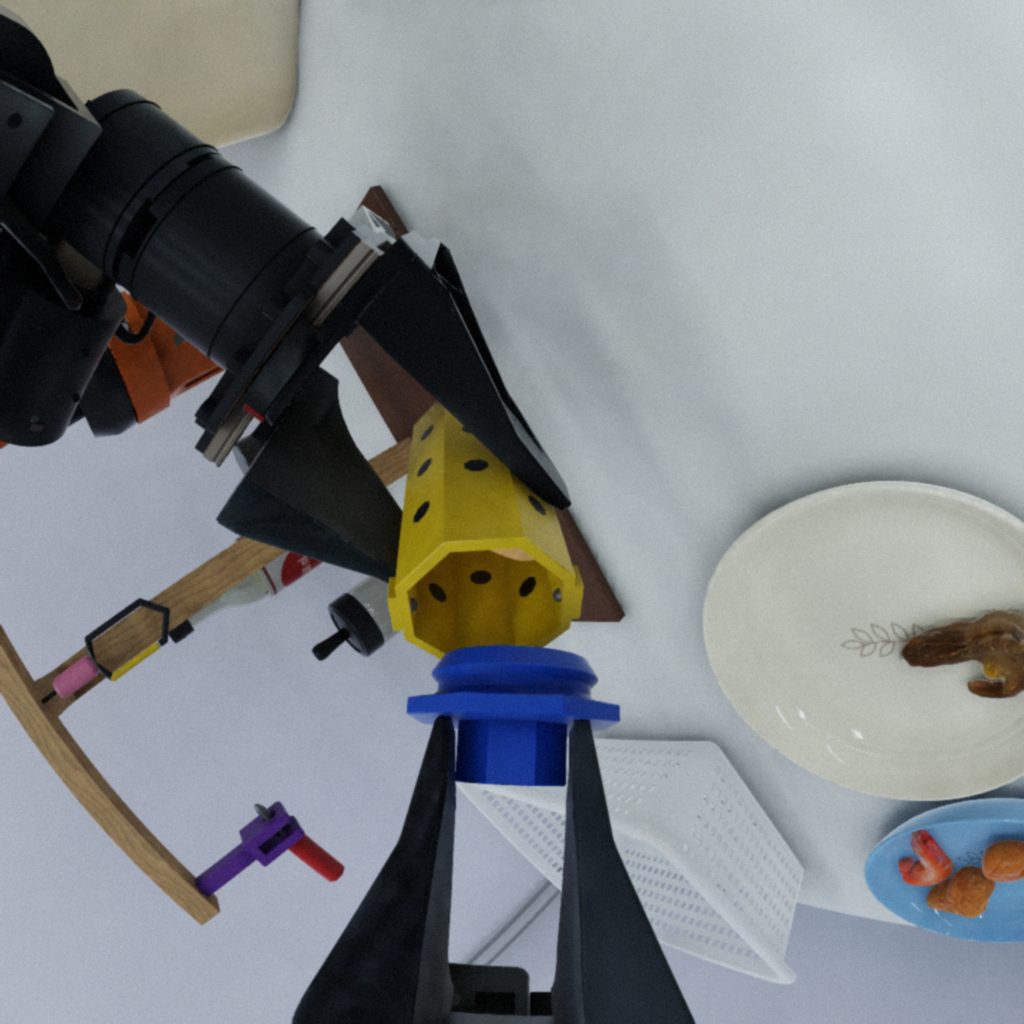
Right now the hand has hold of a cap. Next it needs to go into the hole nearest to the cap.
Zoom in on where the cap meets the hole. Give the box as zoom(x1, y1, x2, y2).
zoom(240, 490, 580, 830)
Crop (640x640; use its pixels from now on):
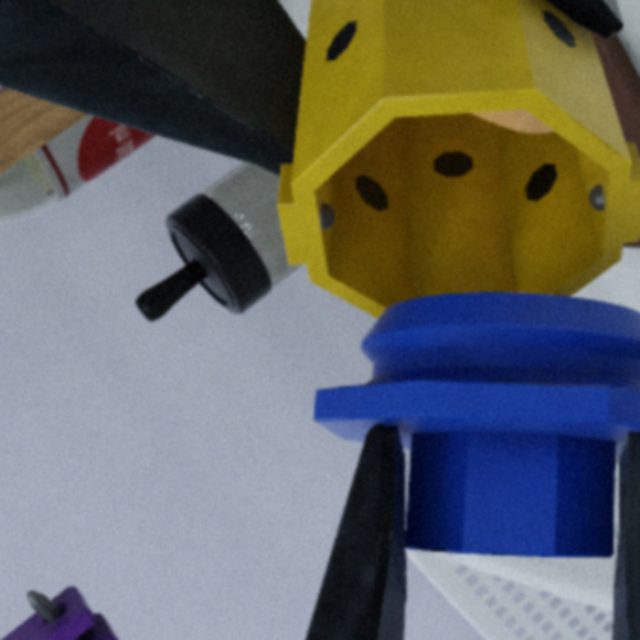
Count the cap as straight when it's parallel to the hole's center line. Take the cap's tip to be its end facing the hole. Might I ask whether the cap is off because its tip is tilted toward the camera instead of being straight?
Yes
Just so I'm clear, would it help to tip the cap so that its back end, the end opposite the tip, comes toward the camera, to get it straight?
Yes
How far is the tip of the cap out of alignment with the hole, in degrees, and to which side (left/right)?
10 degrees, right
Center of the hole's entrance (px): [465, 227]
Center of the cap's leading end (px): [518, 325]
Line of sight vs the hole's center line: 44°
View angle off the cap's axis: 78°
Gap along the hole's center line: 18.7 mm
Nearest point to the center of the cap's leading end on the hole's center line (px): [475, 329]
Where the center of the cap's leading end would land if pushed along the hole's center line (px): [503, 223]
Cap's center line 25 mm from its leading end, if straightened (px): [543, 493]
